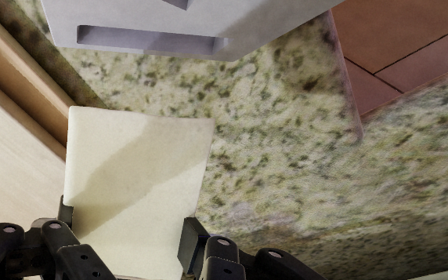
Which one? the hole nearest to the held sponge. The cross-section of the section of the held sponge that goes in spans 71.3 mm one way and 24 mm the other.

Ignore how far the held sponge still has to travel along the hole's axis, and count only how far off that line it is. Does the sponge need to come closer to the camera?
No.
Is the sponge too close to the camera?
Yes.
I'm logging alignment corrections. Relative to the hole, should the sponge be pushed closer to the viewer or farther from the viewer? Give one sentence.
It should be pushed farther from the viewer.
